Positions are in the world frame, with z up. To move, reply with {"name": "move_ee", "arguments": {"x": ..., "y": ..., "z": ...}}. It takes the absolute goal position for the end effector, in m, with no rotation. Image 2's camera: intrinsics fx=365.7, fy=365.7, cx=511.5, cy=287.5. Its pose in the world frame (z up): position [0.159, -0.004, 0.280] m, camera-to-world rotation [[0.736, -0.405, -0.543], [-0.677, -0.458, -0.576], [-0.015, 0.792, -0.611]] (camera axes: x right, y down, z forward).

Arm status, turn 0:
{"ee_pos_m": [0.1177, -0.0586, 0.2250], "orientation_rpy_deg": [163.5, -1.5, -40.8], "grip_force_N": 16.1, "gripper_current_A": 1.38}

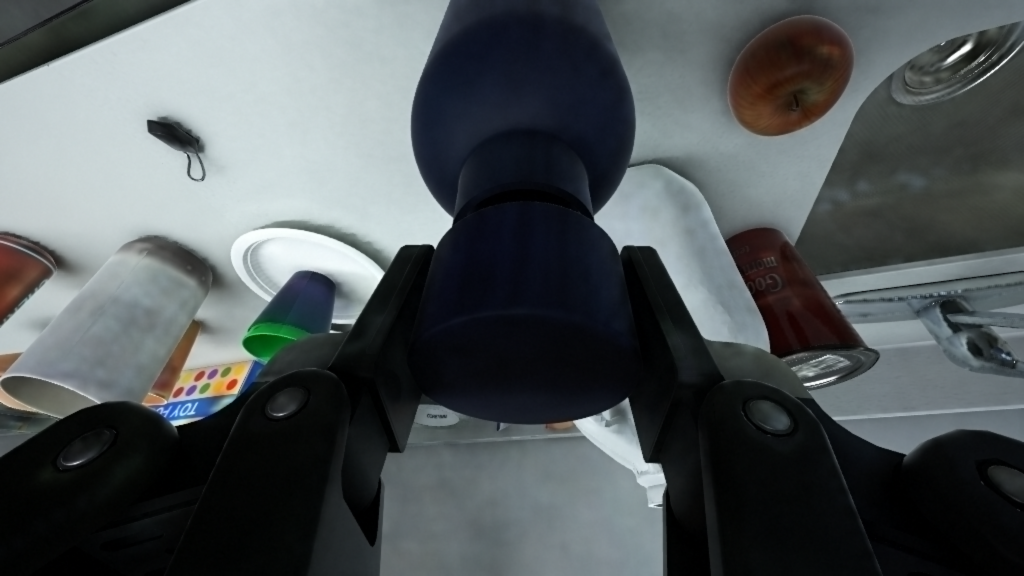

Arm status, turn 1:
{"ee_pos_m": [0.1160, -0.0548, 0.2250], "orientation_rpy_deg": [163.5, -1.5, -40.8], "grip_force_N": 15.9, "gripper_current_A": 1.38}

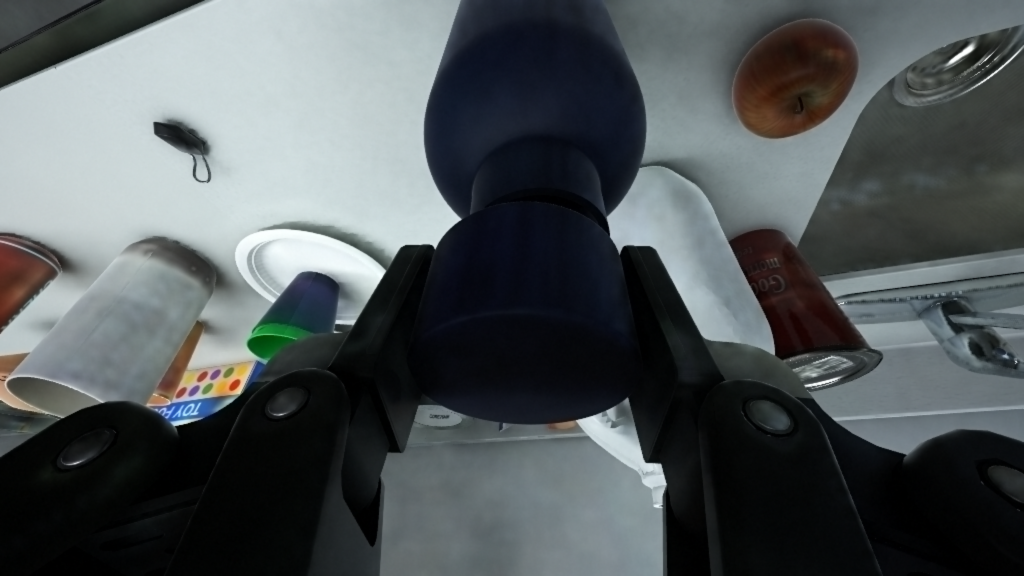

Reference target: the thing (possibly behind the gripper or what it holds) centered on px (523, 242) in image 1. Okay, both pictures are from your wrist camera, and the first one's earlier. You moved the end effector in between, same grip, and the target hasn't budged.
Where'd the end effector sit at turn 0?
[0.1177, -0.0586, 0.2250]
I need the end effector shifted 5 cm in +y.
{"name": "move_ee", "arguments": {"x": 0.1160, "y": -0.0048, "z": 0.2250}}
